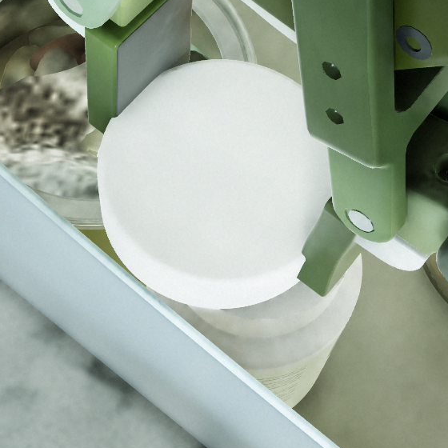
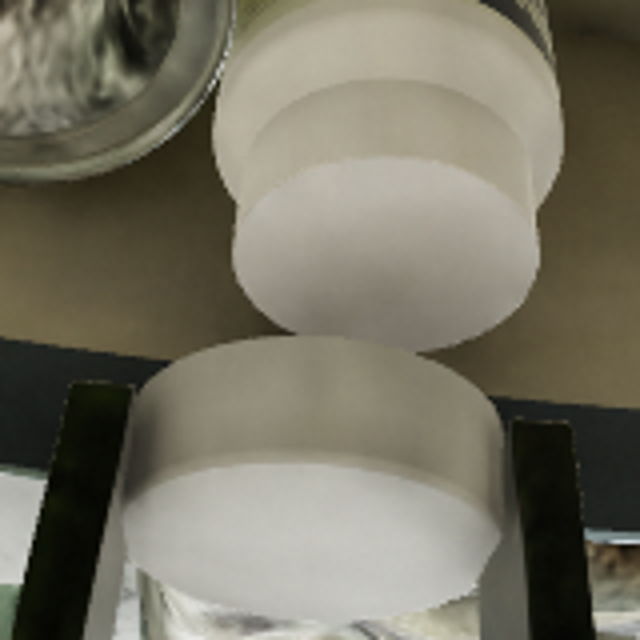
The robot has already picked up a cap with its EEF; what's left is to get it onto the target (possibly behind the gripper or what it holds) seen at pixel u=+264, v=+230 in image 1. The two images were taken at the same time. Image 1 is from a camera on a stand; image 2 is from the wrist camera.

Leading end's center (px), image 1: (221, 196)
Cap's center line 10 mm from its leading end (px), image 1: (224, 177)
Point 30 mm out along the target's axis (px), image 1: (278, 176)
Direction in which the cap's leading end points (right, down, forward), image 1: [-0.18, 0.40, 0.90]
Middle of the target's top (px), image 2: (385, 266)
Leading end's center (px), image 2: (315, 442)
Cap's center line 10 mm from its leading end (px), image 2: (310, 512)
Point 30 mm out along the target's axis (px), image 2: (379, 463)
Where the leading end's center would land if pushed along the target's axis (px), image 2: (325, 298)
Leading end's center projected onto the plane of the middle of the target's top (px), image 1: (215, 237)
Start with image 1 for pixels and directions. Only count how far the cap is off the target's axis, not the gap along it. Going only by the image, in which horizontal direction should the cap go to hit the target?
Rightward
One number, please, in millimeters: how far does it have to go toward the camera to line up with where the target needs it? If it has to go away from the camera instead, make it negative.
-3.7 mm
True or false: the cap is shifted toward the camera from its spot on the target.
True
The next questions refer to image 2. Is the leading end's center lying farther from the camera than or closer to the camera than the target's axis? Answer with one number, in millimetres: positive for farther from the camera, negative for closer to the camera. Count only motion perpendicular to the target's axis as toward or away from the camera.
7.5
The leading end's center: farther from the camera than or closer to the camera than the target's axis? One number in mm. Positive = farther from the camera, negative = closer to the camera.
7.5
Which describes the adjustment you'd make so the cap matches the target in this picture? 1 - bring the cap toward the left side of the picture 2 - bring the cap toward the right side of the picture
2
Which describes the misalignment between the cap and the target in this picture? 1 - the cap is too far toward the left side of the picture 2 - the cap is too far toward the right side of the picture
1
